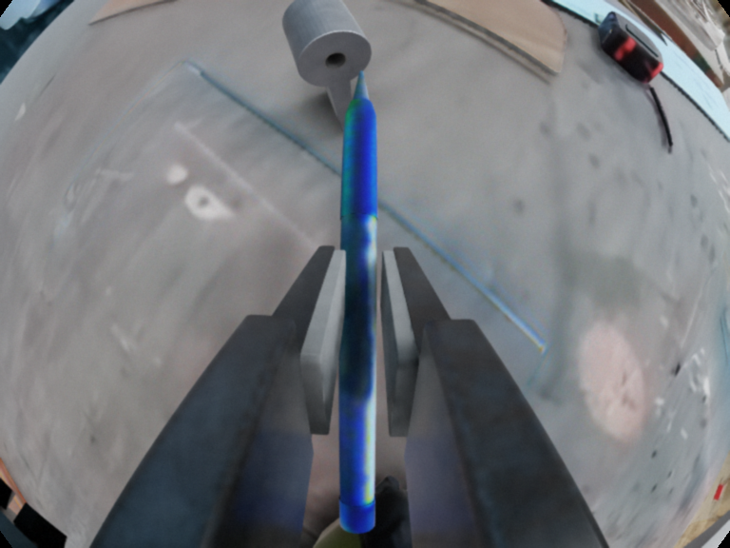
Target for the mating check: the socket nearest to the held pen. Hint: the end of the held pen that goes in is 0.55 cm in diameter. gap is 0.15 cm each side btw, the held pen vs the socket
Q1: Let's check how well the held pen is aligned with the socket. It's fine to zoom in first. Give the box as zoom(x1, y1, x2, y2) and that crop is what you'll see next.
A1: zoom(300, 0, 430, 130)
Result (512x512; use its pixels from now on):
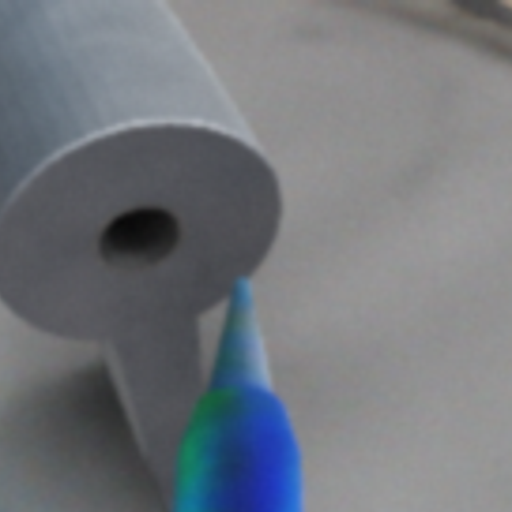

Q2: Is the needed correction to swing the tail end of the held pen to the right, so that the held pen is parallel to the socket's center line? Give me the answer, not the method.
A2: Yes

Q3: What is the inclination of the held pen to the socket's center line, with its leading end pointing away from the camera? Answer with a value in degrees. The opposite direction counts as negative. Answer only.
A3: 5

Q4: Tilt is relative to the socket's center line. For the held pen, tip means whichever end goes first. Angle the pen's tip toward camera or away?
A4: toward

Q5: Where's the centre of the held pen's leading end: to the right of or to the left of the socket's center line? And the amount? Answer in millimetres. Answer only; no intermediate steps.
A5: Right, 7 mm

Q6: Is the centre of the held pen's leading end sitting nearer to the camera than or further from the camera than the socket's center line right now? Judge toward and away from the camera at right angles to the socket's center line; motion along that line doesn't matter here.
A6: Further

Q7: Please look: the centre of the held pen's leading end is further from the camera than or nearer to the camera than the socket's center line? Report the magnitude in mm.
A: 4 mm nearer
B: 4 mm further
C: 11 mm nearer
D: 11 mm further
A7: B

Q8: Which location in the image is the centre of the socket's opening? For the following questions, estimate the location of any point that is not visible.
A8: (139, 239)

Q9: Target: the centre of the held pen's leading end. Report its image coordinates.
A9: (241, 282)

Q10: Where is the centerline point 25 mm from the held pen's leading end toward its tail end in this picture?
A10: (238, 469)

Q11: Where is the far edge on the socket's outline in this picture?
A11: (153, 264)

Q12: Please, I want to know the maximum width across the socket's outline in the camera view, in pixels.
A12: 84 px

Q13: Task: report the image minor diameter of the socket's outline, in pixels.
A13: 57 px

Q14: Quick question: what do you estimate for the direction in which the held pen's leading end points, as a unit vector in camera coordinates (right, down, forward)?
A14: [0.01, -0.99, 0.15]

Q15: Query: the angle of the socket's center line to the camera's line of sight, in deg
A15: 43°

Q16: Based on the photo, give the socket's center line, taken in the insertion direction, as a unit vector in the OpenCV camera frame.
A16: [-0.32, -0.94, 0.14]

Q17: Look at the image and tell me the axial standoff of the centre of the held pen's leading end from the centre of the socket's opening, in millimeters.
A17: 8 mm

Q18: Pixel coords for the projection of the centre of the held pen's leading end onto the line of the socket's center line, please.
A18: (162, 288)

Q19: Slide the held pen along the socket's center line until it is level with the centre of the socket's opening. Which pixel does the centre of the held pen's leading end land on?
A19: (215, 234)
